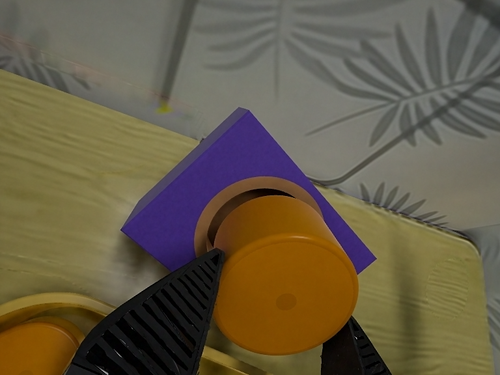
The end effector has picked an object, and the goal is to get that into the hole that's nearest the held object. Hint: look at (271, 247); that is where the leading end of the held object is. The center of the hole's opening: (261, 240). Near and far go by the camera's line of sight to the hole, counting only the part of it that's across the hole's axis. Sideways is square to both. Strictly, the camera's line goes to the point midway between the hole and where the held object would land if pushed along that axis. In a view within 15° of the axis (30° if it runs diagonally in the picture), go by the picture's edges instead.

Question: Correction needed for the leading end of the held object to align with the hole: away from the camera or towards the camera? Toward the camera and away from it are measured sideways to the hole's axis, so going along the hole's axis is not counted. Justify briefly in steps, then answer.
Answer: Leading end at (271, 247), hole at (261, 240)
Gap along the axis ≈ 14.4 mm
Pushed straight in, it lands at (265, 233)
Its miss has a component of 4.6 px towards the camera
Scale that way ≈ 1.73 px/mm
Offset = 4.6 / 1.73 = 2.7 mm
Answer: Away

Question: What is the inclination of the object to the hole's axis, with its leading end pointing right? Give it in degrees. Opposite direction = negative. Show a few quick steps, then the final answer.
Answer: Leading end at (271, 247)
30 mm back along its center line: (283, 289)
If it were straight, that would be at (288, 284)
The difference has a component of 6.7 px left
At about 2.65 px/mm, that's 6.7 / 2.65 = 2.5 mm
Its back end leans asin(2.5 / 30) = 5° that way, so its leading end points right
Answer: 5

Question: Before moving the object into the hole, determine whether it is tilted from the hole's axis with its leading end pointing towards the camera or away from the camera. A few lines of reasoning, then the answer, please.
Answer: Leading end at (271, 247)
30 mm back along its center line: (283, 289)
If it were straight, that would be at (288, 284)
The difference has a component of 2.8 px away from the camera
At about 2.22 px/mm, that's 2.8 / 2.22 = 1.3 mm
Its back end leans asin(1.3 / 30) = 2° that way, so its leading end points towards the camera
Answer: Towards

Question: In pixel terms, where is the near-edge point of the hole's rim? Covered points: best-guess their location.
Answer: (241, 193)

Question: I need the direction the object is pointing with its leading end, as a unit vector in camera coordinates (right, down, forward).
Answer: [-0.08, -0.35, 0.93]
